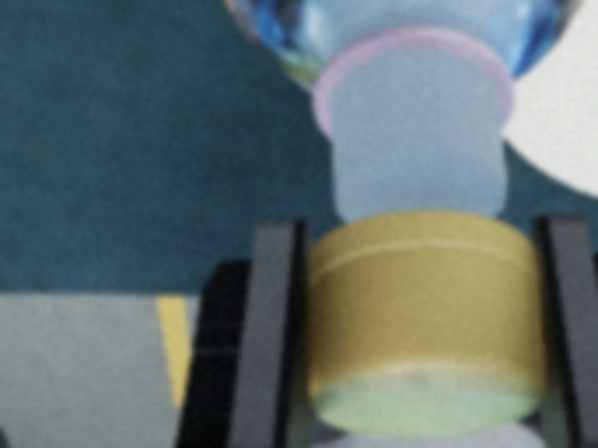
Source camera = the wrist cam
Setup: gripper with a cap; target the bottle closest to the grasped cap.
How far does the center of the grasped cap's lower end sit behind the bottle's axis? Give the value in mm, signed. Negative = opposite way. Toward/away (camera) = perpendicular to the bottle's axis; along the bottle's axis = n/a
-9.2
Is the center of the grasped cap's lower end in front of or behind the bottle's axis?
In front
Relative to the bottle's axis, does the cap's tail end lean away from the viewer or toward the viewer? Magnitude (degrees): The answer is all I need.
Away, 8 deg
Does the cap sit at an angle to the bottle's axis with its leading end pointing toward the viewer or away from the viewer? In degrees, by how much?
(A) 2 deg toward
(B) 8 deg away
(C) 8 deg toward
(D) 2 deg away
C
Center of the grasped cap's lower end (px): [421, 261]
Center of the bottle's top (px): [420, 199]
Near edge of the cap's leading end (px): [418, 208]
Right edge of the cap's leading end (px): [535, 257]
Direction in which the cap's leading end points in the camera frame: [-0.05, -0.87, 0.50]
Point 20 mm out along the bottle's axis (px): [426, 309]
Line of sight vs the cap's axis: 65 deg
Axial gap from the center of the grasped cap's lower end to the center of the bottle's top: 17.7 mm
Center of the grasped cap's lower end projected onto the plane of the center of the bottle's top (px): [416, 163]
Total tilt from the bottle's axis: 8 deg
